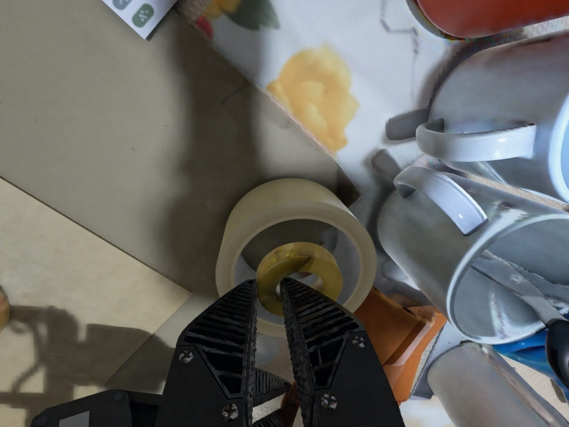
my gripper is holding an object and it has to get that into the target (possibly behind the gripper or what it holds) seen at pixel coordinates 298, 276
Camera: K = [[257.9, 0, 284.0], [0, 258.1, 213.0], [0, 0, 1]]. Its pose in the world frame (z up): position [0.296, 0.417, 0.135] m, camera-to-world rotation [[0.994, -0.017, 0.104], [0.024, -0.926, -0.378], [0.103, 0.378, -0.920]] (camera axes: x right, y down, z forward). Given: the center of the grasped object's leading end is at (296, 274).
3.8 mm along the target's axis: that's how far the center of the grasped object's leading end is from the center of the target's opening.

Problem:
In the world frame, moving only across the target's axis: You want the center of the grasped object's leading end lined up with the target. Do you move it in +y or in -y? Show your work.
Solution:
Move right ≈ 0.4 mm, along [0.97, 0.24, 0.00]
Move away from the camera ≈ 4.9 mm, along [0.24, -0.97, 0.00]
y: 0.4 × 0.24 + 4.9 × -0.97 = -4.7 mm
=> -y

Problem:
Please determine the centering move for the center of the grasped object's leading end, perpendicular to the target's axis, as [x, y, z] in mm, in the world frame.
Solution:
[1.6, -4.7, 0.0]

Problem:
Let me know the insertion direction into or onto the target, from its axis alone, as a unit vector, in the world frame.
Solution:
[0.00, 0.00, -1.00]

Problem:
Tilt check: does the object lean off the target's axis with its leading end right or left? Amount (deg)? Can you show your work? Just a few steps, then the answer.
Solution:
Leading end at (296, 274)
10 mm back along its center line: (299, 287)
If it were straight, that would be at (299, 285)
The difference has a component of 0.6 px left
At about 1.84 px/mm, that's 0.6 / 1.84 = 0.3 mm
Its rear end leans asin(0.3 / 10) = 2° that way, so its leading end points right
=> right, 2°

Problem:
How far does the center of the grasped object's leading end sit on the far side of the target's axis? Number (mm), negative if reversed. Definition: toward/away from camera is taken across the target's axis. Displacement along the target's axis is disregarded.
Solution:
-4.9

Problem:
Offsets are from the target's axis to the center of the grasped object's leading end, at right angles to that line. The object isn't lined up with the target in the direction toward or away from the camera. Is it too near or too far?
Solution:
Too near

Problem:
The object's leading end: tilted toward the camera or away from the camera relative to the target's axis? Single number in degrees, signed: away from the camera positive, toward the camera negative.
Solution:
-8

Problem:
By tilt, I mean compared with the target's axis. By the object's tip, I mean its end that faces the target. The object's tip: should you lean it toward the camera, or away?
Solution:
away

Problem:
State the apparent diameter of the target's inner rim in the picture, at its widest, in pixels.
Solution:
127 px

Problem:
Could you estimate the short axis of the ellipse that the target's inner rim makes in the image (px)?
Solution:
105 px

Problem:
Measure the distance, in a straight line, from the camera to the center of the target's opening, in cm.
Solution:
15.9 cm

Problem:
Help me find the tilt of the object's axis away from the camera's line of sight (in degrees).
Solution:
45°

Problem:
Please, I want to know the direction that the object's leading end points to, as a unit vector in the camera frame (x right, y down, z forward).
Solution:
[-0.10, -0.51, 0.85]

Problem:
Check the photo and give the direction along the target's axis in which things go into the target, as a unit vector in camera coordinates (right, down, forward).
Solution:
[-0.10, -0.38, 0.92]

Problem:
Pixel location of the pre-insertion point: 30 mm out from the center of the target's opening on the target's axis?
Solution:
(307, 313)

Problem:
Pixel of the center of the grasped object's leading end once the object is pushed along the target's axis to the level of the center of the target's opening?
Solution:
(296, 270)

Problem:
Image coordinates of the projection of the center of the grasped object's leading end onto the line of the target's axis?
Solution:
(299, 280)
